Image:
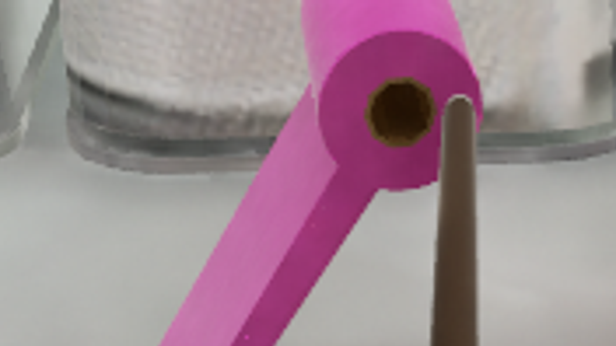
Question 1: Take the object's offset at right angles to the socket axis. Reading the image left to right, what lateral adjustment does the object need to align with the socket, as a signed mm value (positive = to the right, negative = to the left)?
-7.3 mm

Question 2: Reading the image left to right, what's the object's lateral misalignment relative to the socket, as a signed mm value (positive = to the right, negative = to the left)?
+7.3 mm

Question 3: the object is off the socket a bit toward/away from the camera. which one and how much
toward, 2.5 mm

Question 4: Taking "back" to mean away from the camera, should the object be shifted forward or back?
back

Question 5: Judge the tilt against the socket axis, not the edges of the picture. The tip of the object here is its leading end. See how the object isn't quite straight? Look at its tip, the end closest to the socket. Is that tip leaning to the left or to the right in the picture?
Right

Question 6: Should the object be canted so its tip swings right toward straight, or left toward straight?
Left

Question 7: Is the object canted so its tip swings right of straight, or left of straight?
Right

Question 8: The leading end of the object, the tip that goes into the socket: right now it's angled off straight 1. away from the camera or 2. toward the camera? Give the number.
2

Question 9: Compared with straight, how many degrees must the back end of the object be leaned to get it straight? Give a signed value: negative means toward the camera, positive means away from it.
-7°
